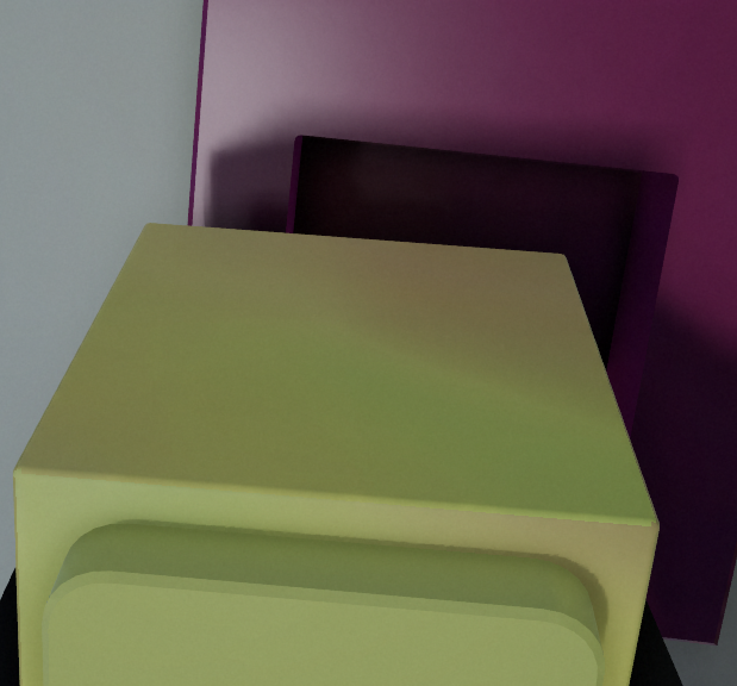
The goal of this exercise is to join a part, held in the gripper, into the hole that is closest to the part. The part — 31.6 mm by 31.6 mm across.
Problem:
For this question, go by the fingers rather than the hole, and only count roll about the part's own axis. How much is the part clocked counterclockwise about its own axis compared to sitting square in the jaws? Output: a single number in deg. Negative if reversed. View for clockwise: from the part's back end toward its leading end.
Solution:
-8
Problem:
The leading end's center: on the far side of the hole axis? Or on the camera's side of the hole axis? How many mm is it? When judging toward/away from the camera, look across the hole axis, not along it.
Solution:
2.2 mm to the far side
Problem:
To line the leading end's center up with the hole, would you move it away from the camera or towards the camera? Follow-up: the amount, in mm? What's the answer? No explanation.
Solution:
2.2 mm towards
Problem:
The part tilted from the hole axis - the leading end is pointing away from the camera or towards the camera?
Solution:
Towards
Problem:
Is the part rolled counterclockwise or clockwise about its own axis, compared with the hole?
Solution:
Counterclockwise
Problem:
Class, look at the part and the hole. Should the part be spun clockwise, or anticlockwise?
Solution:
clockwise
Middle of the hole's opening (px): (460, 336)
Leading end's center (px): (339, 425)
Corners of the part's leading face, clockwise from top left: (144, 221), (567, 252), (514, 608), (140, 575)
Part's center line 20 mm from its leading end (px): (328, 563)
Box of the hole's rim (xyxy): [262, 134, 679, 523]
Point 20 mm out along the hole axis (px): (475, 418)
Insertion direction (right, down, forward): [0.07, -0.31, 0.95]
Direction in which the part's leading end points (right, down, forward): [0.07, -0.40, 0.91]
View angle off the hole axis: 18 degrees
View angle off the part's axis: 27 degrees
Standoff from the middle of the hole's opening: 14.8 mm
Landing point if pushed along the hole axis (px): (344, 364)
